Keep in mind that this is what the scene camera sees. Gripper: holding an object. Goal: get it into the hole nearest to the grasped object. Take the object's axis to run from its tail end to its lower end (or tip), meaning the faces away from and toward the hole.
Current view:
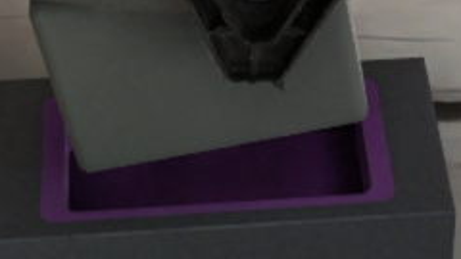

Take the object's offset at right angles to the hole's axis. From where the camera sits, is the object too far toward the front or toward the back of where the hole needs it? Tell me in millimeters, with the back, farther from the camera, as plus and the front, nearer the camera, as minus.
+3.4 mm

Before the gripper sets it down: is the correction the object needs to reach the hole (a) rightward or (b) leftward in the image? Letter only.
b

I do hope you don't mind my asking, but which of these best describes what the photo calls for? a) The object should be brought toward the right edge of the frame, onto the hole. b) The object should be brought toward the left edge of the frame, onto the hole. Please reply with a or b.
b

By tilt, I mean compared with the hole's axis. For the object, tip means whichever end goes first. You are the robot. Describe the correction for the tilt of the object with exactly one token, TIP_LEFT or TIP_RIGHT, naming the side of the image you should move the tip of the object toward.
TIP_LEFT

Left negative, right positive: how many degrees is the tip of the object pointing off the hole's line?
10°

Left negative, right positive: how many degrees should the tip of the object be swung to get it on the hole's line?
-10°
